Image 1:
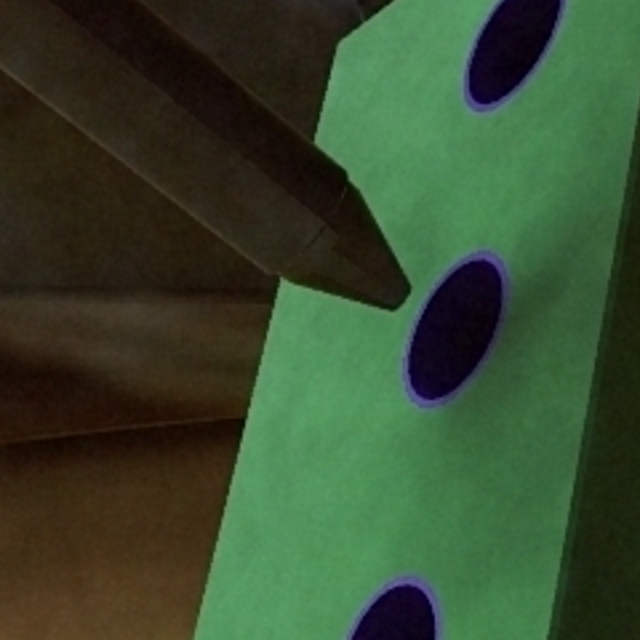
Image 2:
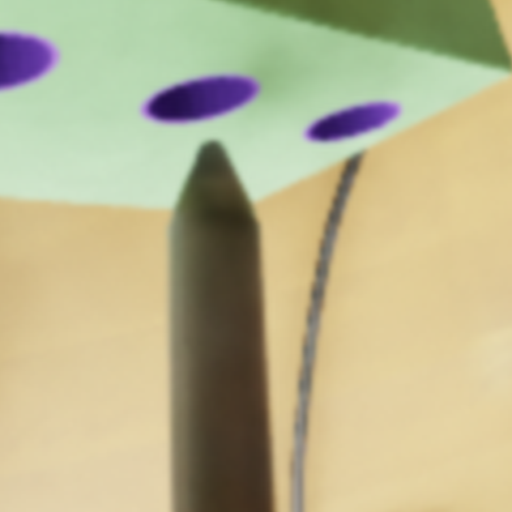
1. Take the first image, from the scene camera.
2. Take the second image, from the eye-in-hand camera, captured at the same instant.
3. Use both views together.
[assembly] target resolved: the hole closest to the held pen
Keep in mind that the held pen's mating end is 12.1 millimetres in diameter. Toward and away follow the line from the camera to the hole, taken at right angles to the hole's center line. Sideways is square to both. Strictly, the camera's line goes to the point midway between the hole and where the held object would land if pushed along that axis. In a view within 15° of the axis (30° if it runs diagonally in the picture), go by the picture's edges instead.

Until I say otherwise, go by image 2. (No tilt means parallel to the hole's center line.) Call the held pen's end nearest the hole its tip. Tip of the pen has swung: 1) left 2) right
2

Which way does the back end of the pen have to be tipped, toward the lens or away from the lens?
Away from the lens

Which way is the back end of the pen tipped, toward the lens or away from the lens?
Toward the lens
